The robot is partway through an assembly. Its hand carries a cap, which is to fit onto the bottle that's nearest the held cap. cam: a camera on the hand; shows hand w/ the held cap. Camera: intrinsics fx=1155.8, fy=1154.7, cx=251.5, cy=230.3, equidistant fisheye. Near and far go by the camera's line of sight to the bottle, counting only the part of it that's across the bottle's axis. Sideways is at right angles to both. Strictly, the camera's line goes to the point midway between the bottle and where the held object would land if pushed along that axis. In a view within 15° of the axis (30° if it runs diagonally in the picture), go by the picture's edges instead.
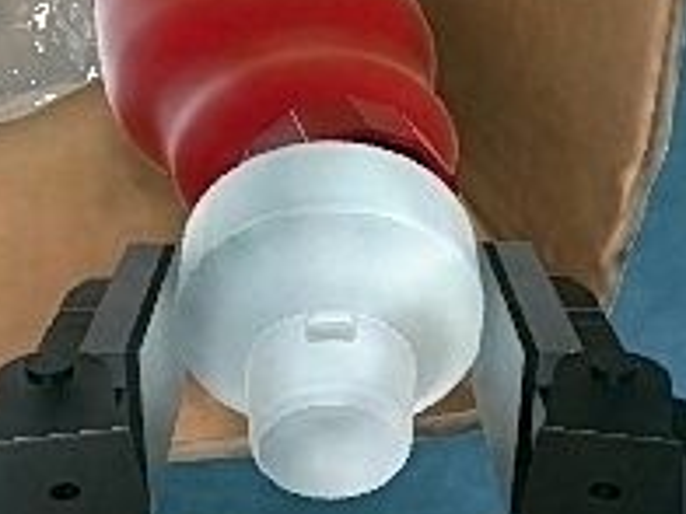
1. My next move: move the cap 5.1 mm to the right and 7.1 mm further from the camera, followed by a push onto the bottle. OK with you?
No. Swing the cap's rear end 15 deg to the right and 6 deg nearer to the camera, pivoting on its leading end. Then make that move, and guide it straight on.

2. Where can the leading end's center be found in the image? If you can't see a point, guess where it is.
(328, 260)

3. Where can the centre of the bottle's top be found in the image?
(354, 233)

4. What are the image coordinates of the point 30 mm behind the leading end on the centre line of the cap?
(330, 419)

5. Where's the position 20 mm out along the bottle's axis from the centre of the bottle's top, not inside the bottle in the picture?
(387, 299)

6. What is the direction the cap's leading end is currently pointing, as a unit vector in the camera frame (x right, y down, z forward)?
[0.04, -0.63, 0.78]

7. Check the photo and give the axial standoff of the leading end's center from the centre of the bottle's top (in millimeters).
15.3 mm

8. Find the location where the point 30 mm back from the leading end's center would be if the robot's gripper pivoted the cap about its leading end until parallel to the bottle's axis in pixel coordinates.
(381, 382)

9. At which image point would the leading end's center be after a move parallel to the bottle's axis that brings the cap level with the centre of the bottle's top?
(307, 211)

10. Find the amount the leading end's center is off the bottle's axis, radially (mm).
8.8 mm
